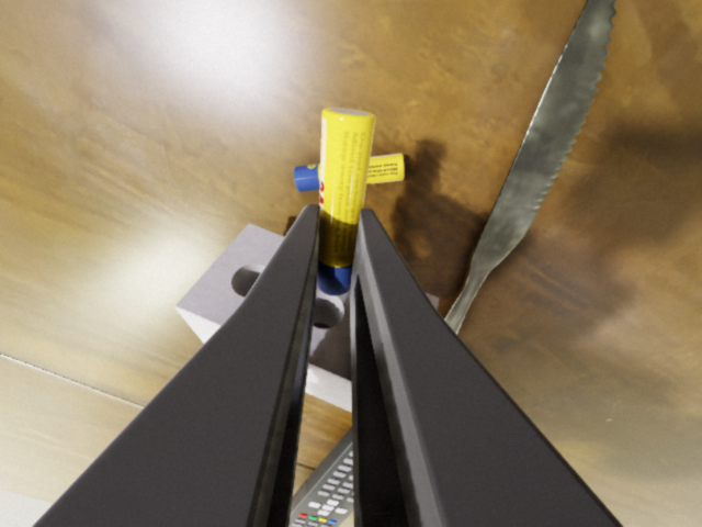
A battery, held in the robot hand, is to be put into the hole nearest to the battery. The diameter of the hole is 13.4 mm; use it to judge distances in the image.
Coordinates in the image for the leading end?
[334, 286]
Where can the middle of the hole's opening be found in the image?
[324, 309]
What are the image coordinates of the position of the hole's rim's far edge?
[327, 292]
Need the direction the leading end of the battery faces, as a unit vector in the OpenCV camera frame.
[-0.10, 0.80, 0.59]
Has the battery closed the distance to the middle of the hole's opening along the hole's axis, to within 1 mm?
No
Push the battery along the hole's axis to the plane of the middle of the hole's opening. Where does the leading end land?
[329, 309]
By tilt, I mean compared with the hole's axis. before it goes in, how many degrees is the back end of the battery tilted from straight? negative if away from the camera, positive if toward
-17°
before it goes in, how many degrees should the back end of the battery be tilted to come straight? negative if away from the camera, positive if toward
+17°
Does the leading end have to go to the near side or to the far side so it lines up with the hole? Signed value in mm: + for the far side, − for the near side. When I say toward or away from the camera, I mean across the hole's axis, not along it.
0
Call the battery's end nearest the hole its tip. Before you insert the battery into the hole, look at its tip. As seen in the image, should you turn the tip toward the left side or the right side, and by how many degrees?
The left side, 5 degrees
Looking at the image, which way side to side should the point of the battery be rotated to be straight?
Left
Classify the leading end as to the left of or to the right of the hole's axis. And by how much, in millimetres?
Right, 2 mm
